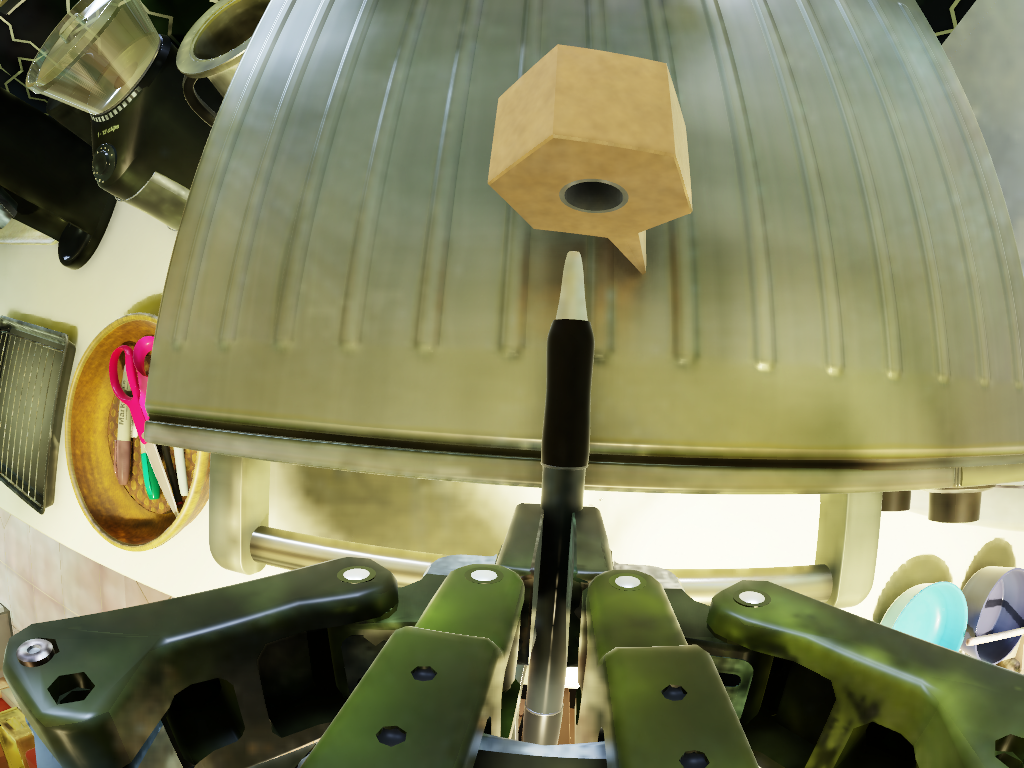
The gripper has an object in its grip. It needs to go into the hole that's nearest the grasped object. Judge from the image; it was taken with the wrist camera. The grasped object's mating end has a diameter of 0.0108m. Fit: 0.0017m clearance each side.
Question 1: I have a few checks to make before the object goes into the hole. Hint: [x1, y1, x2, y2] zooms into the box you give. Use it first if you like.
[390, 140, 740, 490]
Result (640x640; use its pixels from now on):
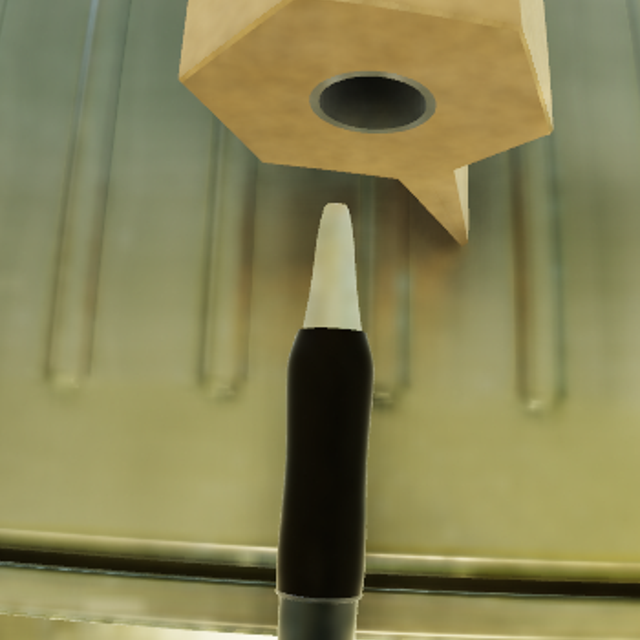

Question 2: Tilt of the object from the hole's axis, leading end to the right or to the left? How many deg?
1° left

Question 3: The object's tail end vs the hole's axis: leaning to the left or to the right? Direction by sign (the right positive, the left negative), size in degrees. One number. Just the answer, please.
1

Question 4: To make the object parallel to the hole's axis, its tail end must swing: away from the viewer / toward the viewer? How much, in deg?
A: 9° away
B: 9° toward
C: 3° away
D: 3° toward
B

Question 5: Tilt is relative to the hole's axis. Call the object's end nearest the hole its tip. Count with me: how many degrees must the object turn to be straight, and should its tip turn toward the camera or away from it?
9 degrees, away from the camera.
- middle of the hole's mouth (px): (372, 104)
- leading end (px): (336, 205)
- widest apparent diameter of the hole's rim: 107 px
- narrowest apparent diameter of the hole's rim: 53 px
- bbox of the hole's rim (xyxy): [319, 76, 426, 129]
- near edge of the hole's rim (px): (374, 76)
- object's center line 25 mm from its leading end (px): (328, 404)
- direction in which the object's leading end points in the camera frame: [0.05, -1.00, -0.02]
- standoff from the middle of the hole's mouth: 15 mm
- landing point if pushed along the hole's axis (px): (340, 101)
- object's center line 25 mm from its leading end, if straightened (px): (325, 400)
